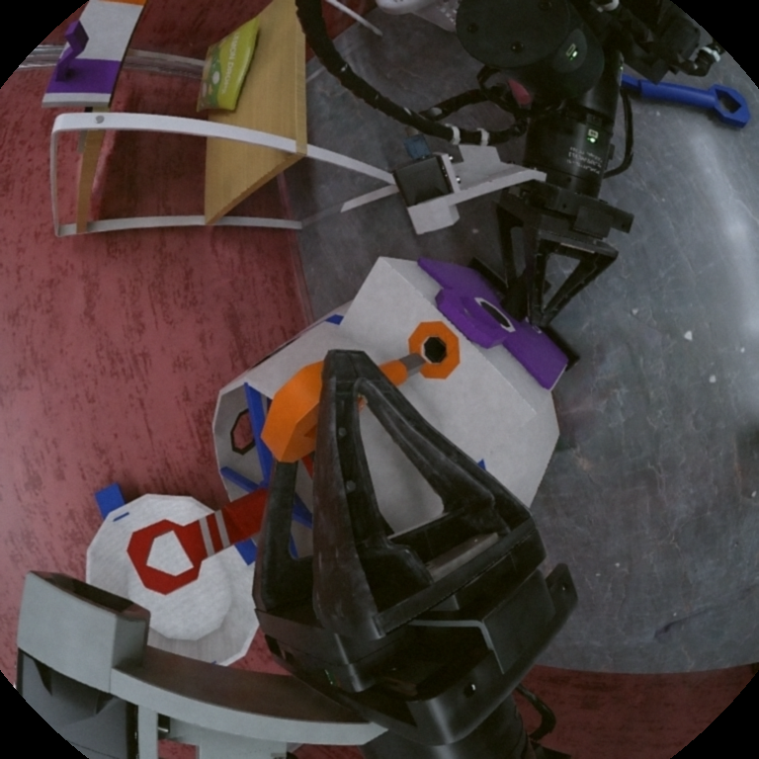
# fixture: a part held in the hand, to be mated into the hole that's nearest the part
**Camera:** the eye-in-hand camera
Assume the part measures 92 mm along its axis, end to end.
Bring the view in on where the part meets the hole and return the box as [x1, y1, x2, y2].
[360, 310, 460, 410]
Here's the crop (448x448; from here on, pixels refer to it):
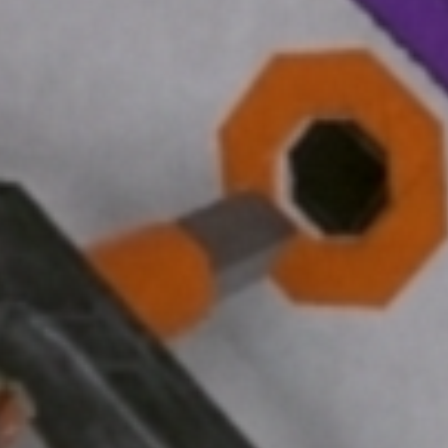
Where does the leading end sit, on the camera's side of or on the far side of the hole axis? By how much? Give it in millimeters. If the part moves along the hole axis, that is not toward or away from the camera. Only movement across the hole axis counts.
2.2 mm to the far side
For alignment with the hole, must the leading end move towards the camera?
Yes
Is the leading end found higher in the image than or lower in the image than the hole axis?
Lower
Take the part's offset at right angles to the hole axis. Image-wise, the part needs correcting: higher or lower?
Higher
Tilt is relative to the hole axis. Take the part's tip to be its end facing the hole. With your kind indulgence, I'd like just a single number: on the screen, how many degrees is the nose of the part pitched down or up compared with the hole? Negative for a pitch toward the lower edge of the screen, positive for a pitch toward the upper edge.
+5°
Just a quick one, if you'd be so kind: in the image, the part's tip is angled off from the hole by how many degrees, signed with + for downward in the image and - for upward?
-5°
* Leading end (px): (269, 226)
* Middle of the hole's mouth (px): (330, 180)
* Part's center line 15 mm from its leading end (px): (200, 260)
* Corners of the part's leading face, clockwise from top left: (263, 186), (304, 225), (275, 266), (234, 227)
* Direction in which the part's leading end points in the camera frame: [0.60, -0.29, 0.75]
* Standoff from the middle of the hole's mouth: 13.0 mm
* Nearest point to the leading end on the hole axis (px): (276, 195)
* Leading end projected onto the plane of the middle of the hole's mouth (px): (323, 209)
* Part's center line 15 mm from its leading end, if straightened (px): (198, 249)
